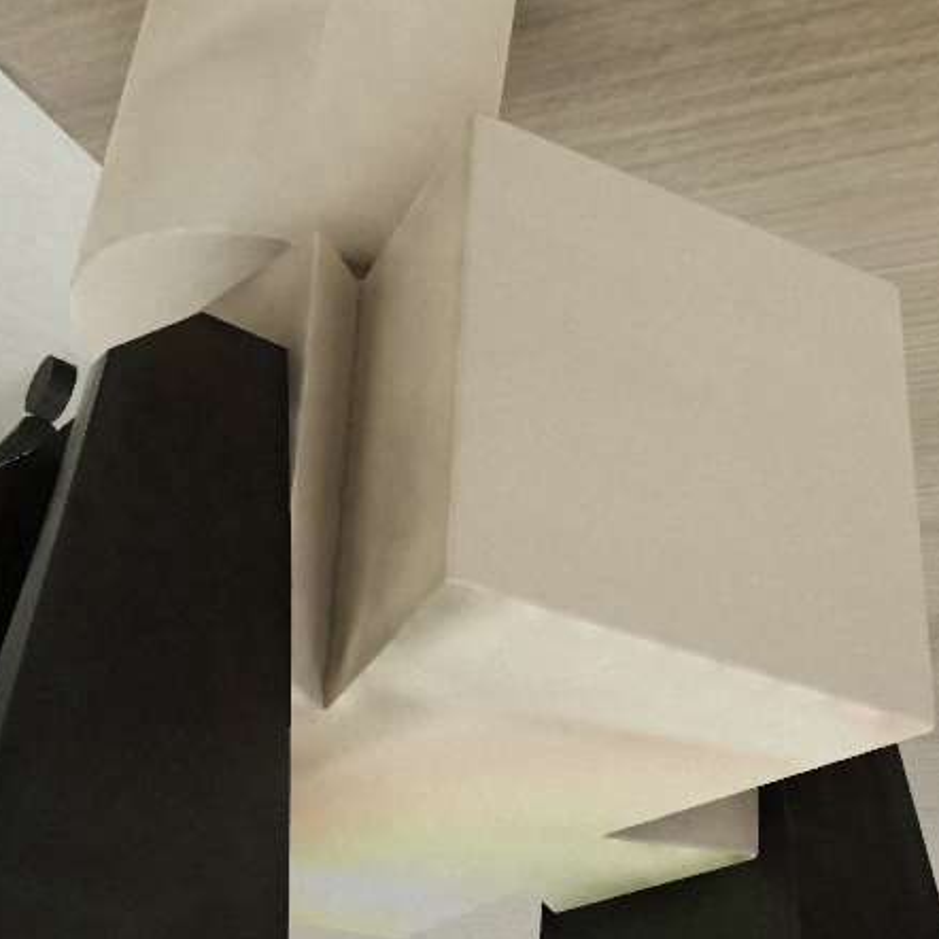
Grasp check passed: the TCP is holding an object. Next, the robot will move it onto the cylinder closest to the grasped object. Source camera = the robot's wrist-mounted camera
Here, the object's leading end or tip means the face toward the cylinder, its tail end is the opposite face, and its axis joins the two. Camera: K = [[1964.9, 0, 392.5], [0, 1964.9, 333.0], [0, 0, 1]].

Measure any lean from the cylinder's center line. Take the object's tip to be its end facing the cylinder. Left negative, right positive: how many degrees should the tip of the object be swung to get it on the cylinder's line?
5°
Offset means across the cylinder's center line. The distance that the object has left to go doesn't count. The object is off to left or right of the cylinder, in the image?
Right
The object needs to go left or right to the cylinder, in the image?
Left
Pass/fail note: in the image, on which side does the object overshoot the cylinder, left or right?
Right
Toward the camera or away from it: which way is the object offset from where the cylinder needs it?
Toward
